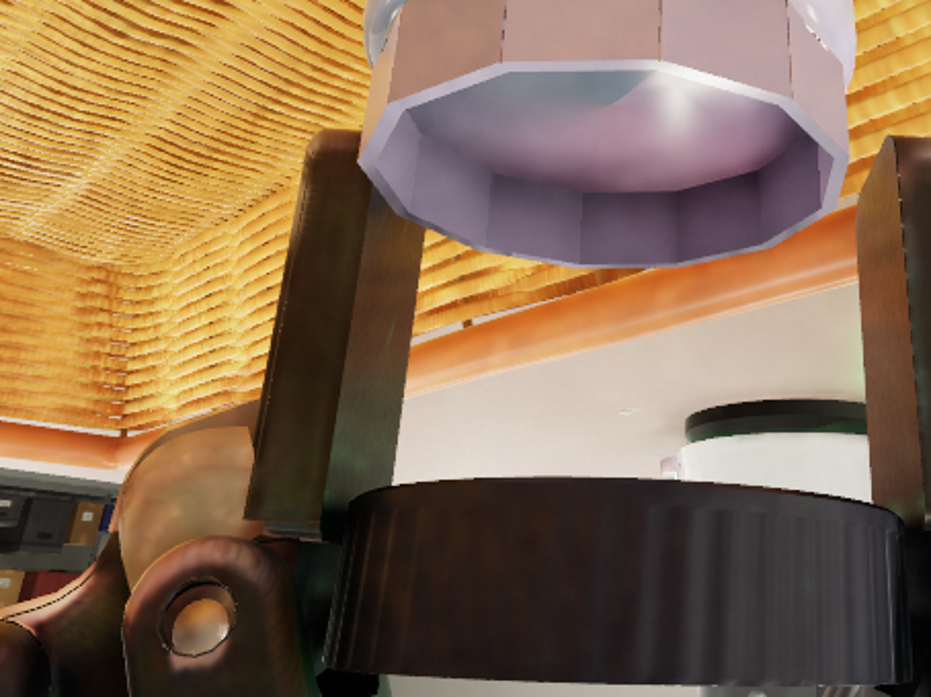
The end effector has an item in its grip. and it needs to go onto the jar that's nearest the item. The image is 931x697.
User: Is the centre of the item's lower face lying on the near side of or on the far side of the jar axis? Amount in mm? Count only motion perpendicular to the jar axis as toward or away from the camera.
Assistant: far side, 14 mm
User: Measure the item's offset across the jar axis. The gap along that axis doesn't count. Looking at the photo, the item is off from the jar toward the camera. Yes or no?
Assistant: No
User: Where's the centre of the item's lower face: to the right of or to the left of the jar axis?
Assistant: right
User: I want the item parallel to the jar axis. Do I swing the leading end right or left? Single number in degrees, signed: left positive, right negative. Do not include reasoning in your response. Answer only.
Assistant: 1.3
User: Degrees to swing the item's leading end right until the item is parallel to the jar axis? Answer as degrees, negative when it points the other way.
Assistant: -1.3
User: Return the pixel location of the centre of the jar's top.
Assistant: x=609, y=188
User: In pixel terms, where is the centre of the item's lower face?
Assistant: x=630, y=515
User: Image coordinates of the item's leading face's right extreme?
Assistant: x=893, y=524
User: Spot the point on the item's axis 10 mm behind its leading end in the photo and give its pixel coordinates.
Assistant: x=624, y=628
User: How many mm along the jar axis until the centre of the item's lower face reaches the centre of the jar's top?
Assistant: 28 mm
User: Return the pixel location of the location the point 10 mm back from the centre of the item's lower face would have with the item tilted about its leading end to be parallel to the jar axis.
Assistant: x=627, y=628
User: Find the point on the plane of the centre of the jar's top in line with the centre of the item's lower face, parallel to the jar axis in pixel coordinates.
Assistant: x=637, y=244
